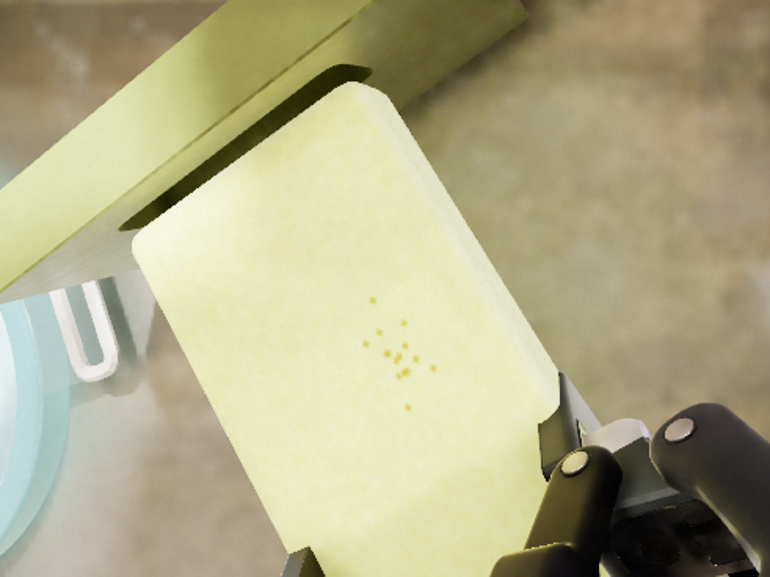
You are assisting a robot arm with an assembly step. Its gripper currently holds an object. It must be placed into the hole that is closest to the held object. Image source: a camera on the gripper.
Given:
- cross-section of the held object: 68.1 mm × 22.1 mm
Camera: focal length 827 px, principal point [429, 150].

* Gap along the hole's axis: 5 mm
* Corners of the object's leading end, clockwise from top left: [124, 237], [347, 74], [378, 86], [173, 234]
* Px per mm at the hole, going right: 4.2

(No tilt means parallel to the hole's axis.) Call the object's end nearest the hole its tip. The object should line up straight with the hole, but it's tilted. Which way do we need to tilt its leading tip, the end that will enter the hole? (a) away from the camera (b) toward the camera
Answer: b

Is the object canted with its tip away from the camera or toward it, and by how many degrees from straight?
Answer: Tip away from the camera, 3°
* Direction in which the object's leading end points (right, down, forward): [-0.52, -0.83, 0.21]

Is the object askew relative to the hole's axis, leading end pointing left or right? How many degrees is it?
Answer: Right, 1°

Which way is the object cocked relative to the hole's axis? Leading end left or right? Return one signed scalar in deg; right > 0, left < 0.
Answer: +1
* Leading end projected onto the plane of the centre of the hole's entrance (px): [243, 143]

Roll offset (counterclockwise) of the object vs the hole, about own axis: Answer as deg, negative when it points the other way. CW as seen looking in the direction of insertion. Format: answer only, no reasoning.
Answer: -4

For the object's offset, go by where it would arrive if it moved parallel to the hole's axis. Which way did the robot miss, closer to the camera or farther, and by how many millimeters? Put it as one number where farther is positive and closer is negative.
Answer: -7 mm

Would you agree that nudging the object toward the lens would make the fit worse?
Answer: Yes
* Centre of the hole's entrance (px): [245, 150]
